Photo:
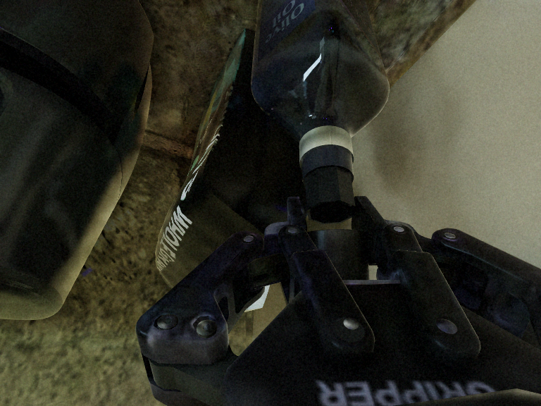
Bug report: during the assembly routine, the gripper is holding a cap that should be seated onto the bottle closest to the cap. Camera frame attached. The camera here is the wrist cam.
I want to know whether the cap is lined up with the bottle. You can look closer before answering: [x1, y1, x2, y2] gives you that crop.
[260, 160, 380, 280]
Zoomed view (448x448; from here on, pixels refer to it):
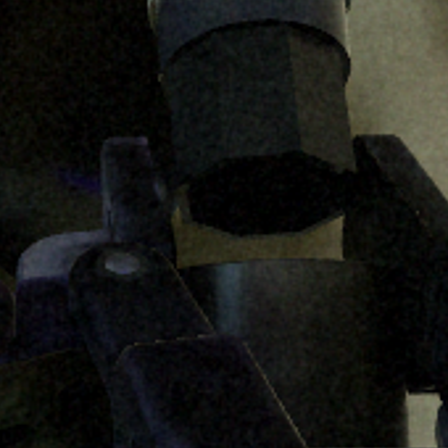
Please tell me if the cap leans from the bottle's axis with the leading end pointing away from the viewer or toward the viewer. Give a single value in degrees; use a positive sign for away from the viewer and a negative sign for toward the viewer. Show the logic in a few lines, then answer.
If it were straight, the cap would be seen about 65° from end-on
It's seen about 82° from end-on
Its rear end leans 82 - 65 = 17° away from the viewer, so its leading end points toward the viewer
Answer: -17
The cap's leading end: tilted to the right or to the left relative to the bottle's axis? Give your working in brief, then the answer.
Leading end at [274, 277]
10 mm back along its center line: [278, 351]
If it were straight, that would be at [281, 346]
The difference has a component of 3.5 px to the left
At about 7.67 px/mm, that's 3.5 / 7.67 = 0.5 mm
Its rear end leans asin(0.5 / 10) = 3° that way, so its leading end points to the right
Answer: right
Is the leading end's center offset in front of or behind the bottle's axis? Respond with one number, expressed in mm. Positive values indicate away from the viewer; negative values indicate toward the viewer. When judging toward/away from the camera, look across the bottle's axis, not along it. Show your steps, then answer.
Leading end at [274, 277], bottle at [266, 199]
Gap along the axis ≈ 12.6 mm
Pushed straight on, it lands at [266, 196]
Its miss has a component of 3.3 px toward the viewer
Scale that way ≈ 3.36 px/mm
Offset = 3.3 / 3.36 = 1.0 mm
Answer: -1.0
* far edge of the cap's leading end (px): [277, 292]
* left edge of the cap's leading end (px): [156, 280]
